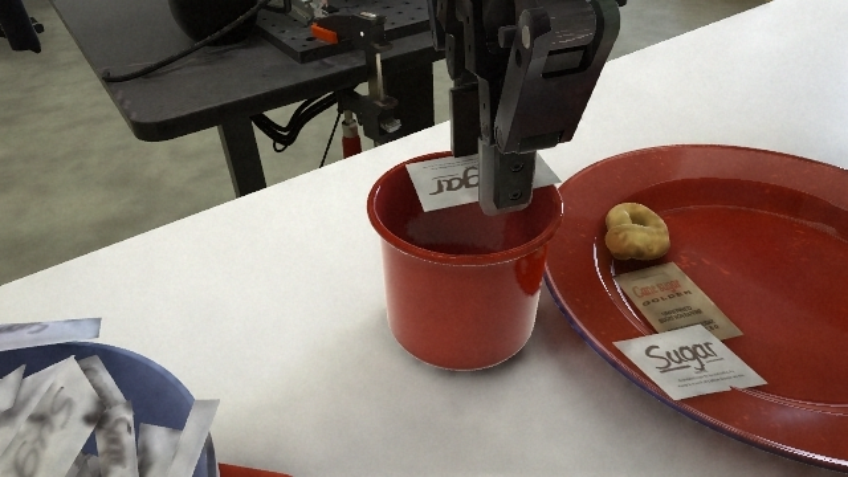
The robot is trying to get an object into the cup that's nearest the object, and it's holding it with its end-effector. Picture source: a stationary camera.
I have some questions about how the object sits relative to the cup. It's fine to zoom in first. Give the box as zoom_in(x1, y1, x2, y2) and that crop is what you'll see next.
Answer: zoom_in(280, 30, 660, 410)
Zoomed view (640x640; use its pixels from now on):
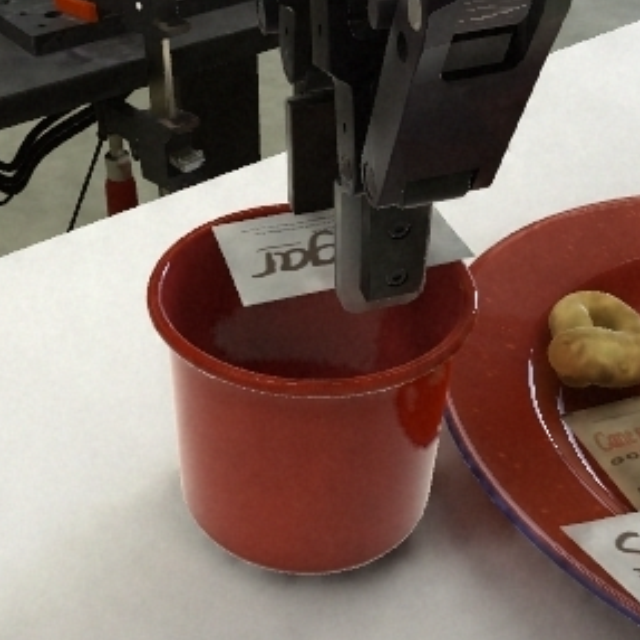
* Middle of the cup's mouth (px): (311, 282)
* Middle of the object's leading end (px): (329, 247)
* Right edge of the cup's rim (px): (465, 286)
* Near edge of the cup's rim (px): (307, 379)
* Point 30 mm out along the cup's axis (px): (314, 184)
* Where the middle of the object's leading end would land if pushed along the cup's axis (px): (327, 286)
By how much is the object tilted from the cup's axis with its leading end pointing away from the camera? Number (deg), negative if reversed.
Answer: 1
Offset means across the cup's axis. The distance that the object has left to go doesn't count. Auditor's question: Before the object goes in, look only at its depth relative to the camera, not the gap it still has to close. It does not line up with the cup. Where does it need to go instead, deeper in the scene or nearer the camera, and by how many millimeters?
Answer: Deeper in the scene, 2 mm
